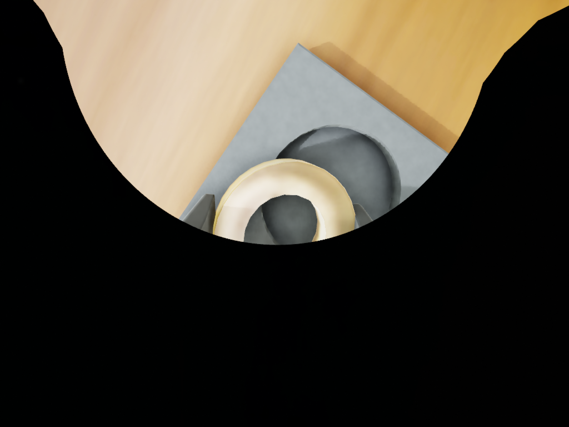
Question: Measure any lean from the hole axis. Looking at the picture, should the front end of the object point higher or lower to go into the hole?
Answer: lower
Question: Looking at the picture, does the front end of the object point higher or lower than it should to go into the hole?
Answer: higher
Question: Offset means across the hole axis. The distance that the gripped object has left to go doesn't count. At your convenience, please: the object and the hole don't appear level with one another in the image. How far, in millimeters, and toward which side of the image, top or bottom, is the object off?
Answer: Toward the bottom, 9.3 mm
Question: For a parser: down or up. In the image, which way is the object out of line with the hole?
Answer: down
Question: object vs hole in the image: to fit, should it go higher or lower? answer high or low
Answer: high
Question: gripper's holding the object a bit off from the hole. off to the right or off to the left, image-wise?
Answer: to the left
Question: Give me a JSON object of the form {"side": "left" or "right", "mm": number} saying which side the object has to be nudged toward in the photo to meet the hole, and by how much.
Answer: {"side": "right", "mm": 18.6}
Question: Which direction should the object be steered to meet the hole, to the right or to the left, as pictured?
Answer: It should be steered to the right.
